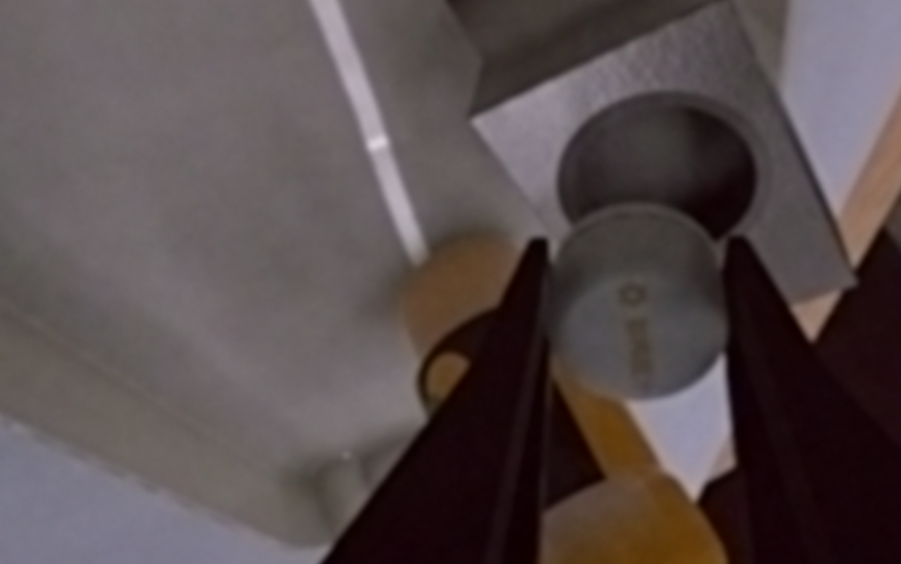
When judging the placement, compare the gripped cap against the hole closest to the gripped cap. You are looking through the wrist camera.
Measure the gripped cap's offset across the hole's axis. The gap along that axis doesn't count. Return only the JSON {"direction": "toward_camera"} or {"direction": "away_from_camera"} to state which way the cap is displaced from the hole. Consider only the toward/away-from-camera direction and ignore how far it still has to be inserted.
{"direction": "away_from_camera"}
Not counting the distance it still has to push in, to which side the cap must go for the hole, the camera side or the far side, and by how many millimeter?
To the camera side, 7.8 mm.
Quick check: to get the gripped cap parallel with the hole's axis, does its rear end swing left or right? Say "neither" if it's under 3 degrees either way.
neither
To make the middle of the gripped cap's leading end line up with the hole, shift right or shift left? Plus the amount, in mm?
Right, 6.2 mm
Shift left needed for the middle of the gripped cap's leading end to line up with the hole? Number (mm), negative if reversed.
-6.2
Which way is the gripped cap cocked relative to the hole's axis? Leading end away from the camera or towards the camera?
Away
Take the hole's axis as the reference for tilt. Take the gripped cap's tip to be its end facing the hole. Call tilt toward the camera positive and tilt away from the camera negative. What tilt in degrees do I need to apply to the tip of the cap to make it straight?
+6°
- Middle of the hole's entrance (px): [663, 186]
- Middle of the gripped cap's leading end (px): [635, 273]
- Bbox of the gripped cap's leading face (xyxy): [552, 202, 719, 336]
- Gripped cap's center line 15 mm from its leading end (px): [637, 324]
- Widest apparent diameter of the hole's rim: 187 px
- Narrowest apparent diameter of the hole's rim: 151 px
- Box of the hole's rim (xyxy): [570, 104, 757, 256]
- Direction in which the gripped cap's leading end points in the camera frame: [0.01, -0.54, 0.84]
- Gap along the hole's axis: 16.4 mm
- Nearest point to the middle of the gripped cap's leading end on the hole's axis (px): [667, 239]
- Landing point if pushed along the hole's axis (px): [633, 219]
